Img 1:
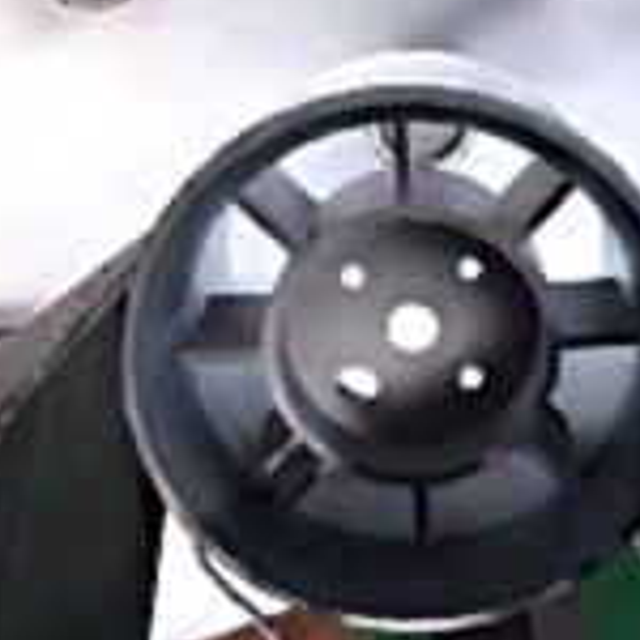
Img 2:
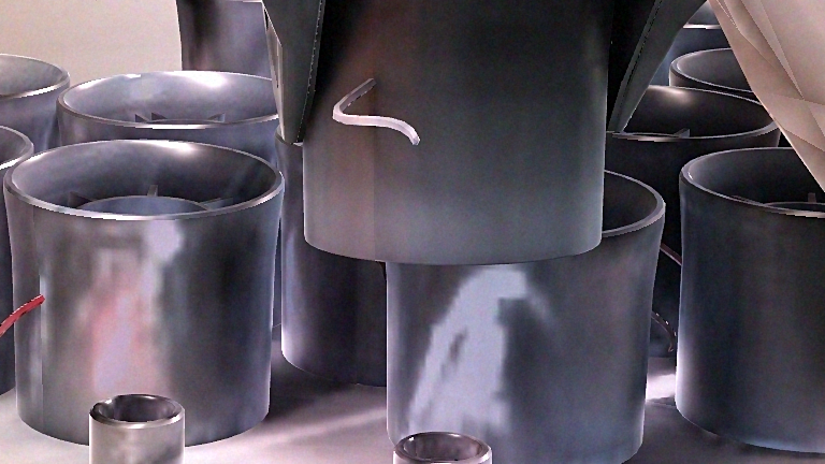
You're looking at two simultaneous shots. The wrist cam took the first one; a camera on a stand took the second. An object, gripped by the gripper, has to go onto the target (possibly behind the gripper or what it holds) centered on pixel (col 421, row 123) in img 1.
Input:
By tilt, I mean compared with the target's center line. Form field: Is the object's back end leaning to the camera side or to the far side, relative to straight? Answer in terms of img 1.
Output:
The back end leans 6° to the camera side.
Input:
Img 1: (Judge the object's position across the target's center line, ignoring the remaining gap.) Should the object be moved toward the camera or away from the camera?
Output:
toward the camera
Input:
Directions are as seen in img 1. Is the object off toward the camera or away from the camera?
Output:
away from the camera
